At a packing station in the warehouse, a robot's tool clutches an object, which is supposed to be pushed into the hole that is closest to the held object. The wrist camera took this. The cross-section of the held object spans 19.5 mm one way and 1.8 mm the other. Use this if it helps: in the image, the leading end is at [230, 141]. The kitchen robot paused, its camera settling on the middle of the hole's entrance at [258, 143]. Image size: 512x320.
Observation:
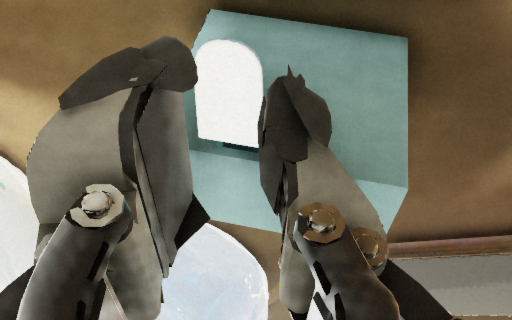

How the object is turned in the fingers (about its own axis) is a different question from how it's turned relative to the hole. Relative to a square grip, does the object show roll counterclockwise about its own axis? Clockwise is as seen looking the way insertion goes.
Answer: No
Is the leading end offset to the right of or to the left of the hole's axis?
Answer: Left
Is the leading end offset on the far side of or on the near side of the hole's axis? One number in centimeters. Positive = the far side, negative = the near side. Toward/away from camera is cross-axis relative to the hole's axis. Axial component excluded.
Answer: -0.07
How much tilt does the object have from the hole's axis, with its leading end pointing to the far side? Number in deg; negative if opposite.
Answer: -1
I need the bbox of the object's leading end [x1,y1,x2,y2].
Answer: [198, 133, 262, 148]
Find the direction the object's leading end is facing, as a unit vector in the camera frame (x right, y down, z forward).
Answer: [-0.03, 0.64, 0.77]
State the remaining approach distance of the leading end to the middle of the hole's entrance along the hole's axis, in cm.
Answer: 0.16 cm
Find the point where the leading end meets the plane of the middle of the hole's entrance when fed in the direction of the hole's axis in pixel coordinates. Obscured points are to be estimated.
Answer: [230, 144]
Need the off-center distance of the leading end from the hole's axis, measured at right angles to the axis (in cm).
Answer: 0.86
